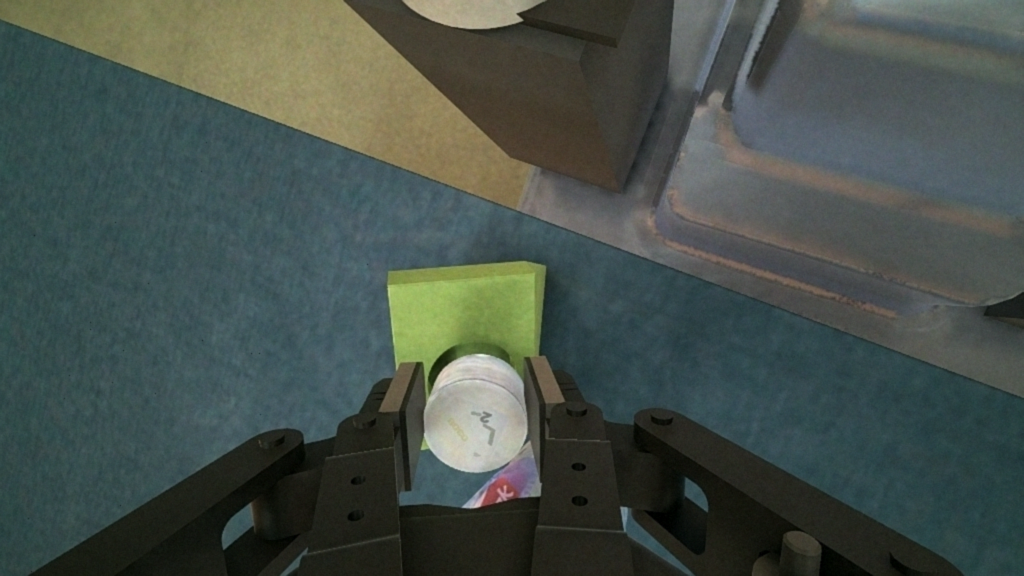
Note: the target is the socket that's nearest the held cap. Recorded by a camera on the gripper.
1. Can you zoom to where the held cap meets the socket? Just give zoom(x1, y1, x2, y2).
zoom(380, 270, 540, 430)
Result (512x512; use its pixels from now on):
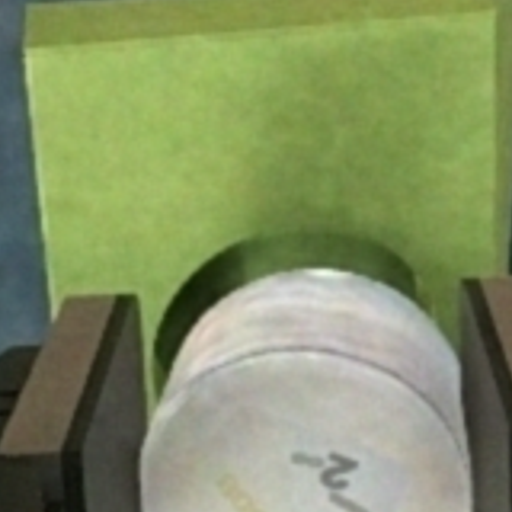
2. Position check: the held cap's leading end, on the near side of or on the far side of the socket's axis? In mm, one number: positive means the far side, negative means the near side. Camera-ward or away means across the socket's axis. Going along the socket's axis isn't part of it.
-1.6
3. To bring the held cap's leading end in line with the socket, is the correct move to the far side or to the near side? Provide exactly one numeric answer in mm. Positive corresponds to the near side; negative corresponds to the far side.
-1.6
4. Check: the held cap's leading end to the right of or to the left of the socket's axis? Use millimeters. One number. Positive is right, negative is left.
0.8
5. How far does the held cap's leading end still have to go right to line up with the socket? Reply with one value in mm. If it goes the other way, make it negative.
-0.8
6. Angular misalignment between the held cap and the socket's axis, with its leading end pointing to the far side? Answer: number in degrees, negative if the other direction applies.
9
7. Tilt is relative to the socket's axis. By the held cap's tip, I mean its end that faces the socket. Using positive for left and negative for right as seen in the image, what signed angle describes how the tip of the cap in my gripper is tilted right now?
-11°
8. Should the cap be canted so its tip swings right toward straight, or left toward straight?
Left
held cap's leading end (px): (318, 404)
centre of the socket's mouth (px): (297, 356)
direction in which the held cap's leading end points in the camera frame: [0.00, -0.24, 0.97]
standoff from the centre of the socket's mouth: 13.5 mm
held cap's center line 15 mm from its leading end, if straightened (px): (341, 483)
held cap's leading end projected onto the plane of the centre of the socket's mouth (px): (301, 343)
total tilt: 14°
